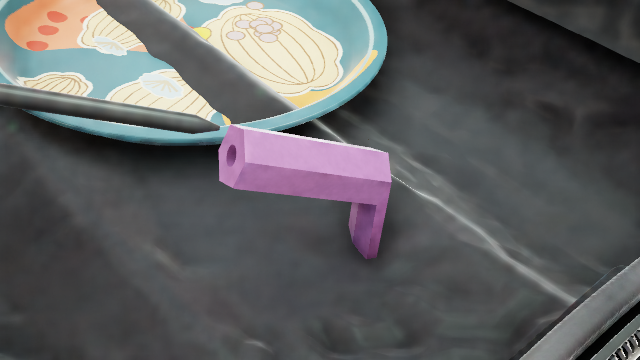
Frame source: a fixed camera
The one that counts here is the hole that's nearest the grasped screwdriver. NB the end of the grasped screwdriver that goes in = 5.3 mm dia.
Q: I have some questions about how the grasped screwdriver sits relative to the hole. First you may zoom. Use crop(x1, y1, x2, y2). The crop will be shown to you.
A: crop(90, 40, 260, 210)
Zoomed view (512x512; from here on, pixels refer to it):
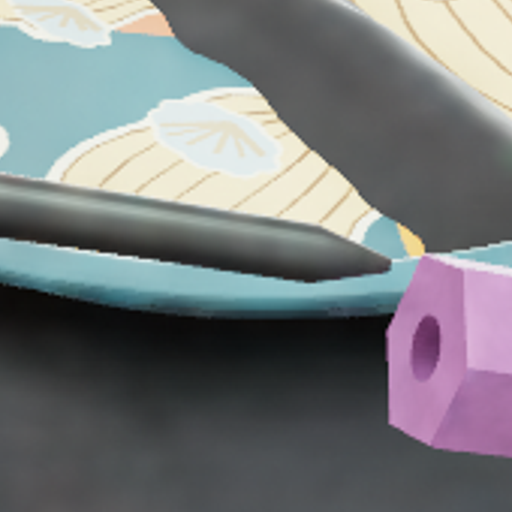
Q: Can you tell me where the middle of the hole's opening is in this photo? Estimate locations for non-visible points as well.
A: (425, 348)
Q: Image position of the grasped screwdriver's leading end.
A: (388, 265)
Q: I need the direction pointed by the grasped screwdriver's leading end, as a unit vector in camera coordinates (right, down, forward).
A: [0.88, 0.11, 0.46]
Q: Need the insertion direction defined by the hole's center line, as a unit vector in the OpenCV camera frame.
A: [0.84, 0.11, 0.53]
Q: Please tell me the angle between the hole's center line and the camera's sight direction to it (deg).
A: 66°
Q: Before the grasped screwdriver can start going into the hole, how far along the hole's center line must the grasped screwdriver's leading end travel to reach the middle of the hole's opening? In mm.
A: 3 mm
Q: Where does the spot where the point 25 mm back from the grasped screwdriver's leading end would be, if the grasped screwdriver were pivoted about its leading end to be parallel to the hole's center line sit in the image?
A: (112, 219)
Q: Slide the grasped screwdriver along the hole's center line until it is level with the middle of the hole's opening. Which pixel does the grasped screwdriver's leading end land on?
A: (422, 270)
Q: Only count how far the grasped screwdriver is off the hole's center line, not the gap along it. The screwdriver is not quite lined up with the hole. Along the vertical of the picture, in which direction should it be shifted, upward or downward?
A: Downward
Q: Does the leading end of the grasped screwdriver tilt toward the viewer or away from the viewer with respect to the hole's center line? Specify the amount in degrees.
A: toward, 5°
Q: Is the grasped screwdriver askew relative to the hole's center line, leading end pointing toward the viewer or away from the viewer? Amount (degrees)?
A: toward, 5°
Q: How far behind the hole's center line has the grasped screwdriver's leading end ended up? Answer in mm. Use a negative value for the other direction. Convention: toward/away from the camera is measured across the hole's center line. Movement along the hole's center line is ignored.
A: 3
